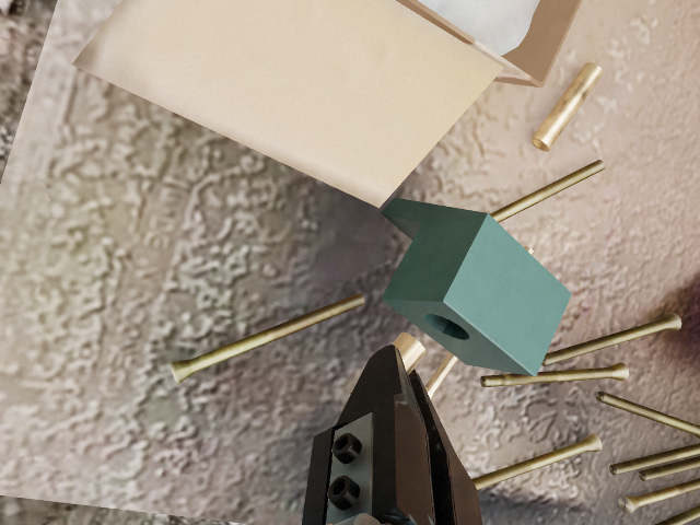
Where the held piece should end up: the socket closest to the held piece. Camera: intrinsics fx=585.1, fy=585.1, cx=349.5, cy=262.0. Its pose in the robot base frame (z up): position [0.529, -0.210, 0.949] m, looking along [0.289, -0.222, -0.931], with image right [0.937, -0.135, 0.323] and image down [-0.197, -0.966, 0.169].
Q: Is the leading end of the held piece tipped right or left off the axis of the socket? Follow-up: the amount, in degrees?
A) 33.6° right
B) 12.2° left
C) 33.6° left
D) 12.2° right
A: D
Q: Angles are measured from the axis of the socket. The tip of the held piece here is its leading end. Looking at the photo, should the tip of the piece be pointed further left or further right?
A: It should be pointed further left.
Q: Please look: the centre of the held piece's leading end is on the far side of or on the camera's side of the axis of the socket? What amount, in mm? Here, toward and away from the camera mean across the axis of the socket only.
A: camera's side, 10.5 mm
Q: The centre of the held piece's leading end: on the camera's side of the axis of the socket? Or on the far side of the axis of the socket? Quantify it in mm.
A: camera's side, 10.5 mm
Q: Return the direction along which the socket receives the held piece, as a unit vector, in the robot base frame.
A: [0.70, 0.66, -0.27]
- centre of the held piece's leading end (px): [413, 343]
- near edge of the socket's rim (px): [450, 320]
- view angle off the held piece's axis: 74.2°
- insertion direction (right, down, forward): [0.48, -0.82, 0.31]
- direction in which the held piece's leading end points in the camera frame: [0.65, -0.69, 0.30]
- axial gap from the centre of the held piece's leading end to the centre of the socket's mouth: 11.2 mm
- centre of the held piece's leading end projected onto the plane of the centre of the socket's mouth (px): [432, 306]
